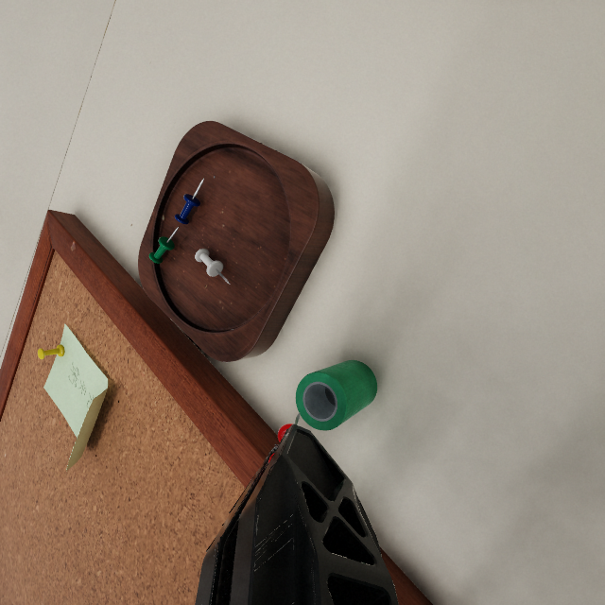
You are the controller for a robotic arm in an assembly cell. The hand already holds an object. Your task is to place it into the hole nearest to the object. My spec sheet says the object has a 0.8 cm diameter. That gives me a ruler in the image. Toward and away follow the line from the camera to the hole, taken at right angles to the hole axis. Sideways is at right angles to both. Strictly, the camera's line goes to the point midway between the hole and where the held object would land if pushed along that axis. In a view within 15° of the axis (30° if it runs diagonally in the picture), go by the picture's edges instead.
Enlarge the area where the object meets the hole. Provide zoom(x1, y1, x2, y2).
zoom(240, 370, 340, 470)
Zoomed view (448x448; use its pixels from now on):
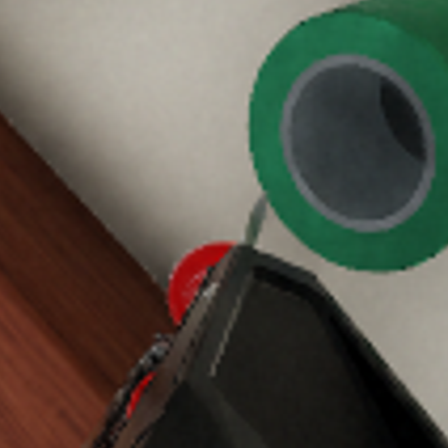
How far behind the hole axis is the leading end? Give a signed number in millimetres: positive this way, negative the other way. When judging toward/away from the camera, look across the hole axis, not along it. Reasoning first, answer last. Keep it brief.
Leading end at x=266, y=189, hole at x=355, y=142
Gap along the axis ≈ 4.0 mm
Pushed straight in, it lands at x=295, y=175
Its miss has a component of 68.8 px away from the viewer
Scale that way ≈ 11.62 px/mm
Offset = 68.8 / 11.62 = 5.9 mm
Answer: +5.9
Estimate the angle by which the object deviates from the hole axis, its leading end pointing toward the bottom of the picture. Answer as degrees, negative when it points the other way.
-24
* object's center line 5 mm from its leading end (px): x=251, y=232
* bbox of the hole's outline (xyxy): [290, 64, 425, 220]
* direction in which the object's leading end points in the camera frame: [0.19, -0.29, 0.94]
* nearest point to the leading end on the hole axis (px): x=328, y=156
